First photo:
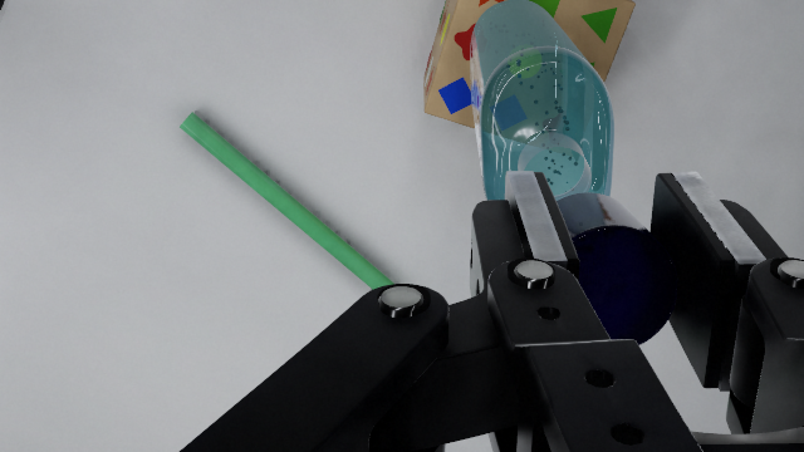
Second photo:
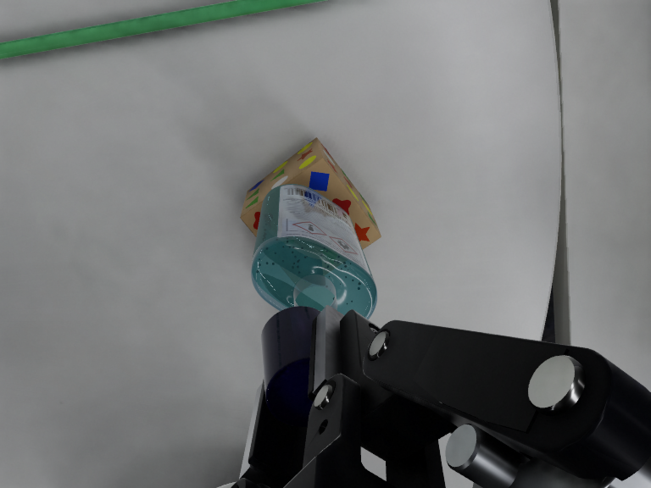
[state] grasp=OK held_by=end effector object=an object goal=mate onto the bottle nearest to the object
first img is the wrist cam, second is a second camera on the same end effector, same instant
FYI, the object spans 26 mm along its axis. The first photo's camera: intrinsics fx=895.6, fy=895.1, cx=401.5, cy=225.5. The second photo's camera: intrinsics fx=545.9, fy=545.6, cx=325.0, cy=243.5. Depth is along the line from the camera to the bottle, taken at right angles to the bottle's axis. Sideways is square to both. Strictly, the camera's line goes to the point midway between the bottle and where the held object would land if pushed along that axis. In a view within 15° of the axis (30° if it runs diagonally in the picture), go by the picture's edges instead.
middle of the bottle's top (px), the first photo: (553, 165)
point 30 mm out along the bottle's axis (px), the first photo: (570, 214)
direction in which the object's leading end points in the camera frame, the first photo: [0.03, -0.26, 0.96]
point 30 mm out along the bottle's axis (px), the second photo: (318, 336)
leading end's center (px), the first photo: (584, 247)
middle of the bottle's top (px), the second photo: (313, 294)
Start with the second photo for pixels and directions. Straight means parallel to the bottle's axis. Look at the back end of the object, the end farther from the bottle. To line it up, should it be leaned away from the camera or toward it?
Toward it
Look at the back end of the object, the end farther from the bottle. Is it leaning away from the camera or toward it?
Away
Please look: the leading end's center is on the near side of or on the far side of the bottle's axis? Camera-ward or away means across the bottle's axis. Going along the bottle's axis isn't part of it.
near side
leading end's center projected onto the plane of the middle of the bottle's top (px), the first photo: (563, 190)
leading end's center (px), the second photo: (297, 336)
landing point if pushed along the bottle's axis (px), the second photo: (295, 291)
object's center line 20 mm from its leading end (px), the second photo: (306, 379)
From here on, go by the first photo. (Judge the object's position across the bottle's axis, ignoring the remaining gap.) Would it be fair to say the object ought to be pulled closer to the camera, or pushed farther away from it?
pulled
